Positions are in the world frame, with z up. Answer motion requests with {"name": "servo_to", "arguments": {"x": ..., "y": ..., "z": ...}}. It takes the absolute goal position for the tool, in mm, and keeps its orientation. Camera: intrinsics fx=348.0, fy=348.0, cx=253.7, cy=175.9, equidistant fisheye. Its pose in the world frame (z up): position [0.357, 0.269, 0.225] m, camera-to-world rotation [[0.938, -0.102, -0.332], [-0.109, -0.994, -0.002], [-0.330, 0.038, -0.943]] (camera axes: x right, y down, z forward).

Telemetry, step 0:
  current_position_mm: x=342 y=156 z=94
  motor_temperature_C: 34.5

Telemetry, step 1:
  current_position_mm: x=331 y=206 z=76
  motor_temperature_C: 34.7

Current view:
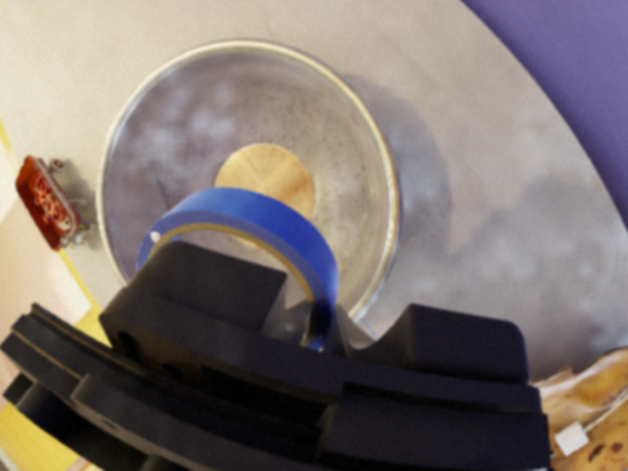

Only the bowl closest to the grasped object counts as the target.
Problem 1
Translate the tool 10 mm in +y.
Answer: {"name": "servo_to", "arguments": {"x": 331, "y": 216, "z": 76}}
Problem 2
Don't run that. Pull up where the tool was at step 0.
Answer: x=342 y=156 z=94
